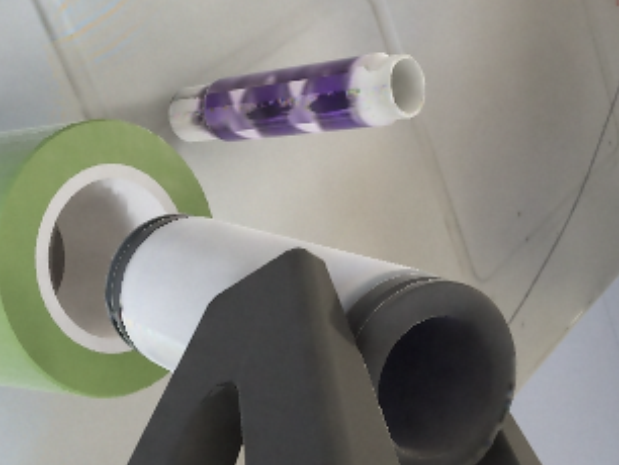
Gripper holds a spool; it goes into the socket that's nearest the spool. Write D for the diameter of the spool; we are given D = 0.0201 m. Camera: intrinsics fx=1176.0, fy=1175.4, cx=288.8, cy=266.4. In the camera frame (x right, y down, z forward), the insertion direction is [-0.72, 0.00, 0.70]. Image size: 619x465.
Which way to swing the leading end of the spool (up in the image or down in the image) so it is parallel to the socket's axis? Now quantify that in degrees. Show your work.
Leading end at (172, 286)
50 mm back along its center line: (394, 370)
If it were straight, that would be at (485, 294)
The difference has a component of 73.4 px down in the image
At about 9.94 px/mm, that's 73.4 / 9.94 = 7.4 mm
Its rear end leans asin(7.4 / 50) = 9° that way, so its leading end points up in the image
So: down, 9°
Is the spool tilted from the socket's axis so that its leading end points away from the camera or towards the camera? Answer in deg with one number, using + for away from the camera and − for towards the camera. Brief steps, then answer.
Leading end at (172, 286)
50 mm back along its center line: (394, 370)
If it were straight, that would be at (485, 294)
The difference has a component of 73.6 px towards the camera
At about 6.0 px/mm, that's 73.6 / 6.0 = 12.3 mm
Its rear end leans asin(12.3 / 50) = 14° that way, so its leading end points away from the camera
So: 14
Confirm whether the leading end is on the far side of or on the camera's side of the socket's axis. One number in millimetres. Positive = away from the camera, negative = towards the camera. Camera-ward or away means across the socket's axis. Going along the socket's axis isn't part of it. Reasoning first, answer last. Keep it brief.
Leading end at (172, 286), socket at (116, 258)
Gap along the axis ≈ 13.0 mm
Pushed straight in, it lands at (113, 285)
Its miss has a component of 2.6 px towards the camera
Scale that way ≈ 5.69 px/mm
Offset = 2.6 / 5.69 = 0.5 mm
So: -0.5
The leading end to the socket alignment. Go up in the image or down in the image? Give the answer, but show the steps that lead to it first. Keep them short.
Leading end at (172, 286), socket at (116, 258)
Gap along the axis ≈ 13.0 mm
Pushed straight in, it lands at (113, 285)
Its miss has a component of 26.5 px down in the image
Scale that way ≈ 7.08 px/mm
Offset = 26.5 / 7.08 = 3.7 mm
So: up
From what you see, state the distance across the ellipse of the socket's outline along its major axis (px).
161 px
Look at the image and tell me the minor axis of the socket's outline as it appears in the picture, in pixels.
129 px
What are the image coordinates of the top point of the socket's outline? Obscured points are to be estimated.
(117, 177)
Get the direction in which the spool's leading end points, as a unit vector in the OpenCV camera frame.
[-0.52, -0.15, 0.84]
